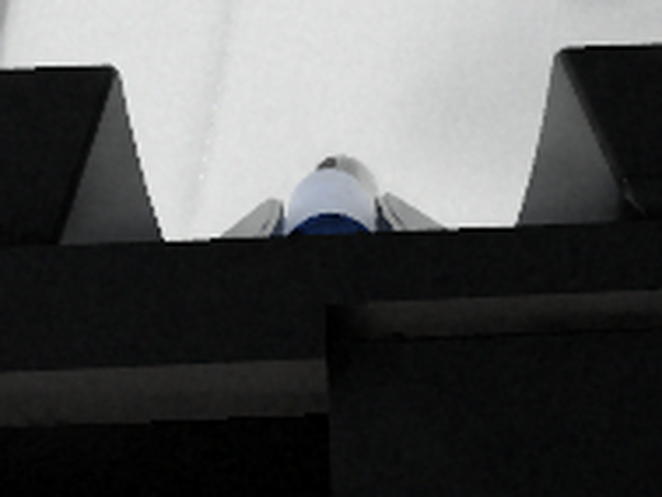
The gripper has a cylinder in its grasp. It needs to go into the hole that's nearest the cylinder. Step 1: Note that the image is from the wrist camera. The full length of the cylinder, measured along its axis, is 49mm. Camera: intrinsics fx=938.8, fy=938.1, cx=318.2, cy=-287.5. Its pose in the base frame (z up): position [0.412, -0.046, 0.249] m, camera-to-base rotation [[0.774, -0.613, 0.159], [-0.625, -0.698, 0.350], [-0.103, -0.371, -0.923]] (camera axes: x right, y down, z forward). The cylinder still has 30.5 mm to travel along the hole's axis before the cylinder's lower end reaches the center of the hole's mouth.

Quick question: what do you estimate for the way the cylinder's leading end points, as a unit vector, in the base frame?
[-0.05, 0.09, -0.99]
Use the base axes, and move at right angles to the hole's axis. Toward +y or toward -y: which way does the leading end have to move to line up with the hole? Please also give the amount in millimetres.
0.2 mm +y
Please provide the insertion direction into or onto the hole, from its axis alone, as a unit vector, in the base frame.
[0.00, 0.00, -1.00]
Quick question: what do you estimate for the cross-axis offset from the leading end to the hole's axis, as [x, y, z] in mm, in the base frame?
[-0.5, 0.2, 0.0]
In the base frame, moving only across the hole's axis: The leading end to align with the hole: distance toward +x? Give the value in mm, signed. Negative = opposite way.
-0.5
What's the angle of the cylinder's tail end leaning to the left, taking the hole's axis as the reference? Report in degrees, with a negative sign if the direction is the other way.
-6
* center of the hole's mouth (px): [341, 198]
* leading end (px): [330, 215]
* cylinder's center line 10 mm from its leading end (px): [330, 225]
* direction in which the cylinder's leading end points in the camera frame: [0.01, 0.33, 0.94]
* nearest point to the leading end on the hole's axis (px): [328, 216]
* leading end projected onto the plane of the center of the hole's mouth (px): [343, 197]
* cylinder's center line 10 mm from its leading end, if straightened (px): [325, 222]
